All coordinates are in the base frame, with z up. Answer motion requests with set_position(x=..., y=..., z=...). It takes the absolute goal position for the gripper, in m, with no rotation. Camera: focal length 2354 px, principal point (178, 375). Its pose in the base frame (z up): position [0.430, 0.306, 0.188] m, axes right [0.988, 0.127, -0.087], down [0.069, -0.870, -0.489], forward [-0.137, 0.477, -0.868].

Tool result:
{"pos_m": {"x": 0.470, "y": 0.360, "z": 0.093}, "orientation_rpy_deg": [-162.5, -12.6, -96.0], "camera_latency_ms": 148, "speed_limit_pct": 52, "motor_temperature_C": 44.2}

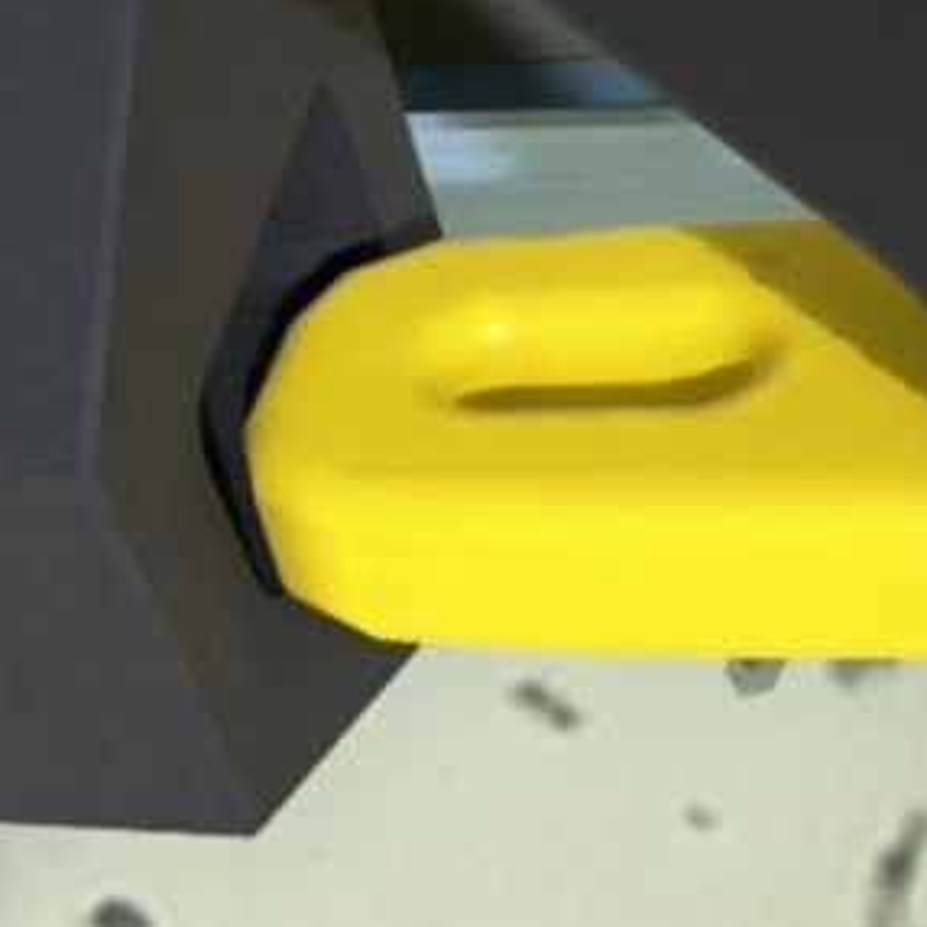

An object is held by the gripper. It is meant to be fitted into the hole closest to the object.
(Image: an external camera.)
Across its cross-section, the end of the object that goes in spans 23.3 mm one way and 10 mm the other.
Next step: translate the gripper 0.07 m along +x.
set_position(x=0.540, y=0.360, z=0.093)
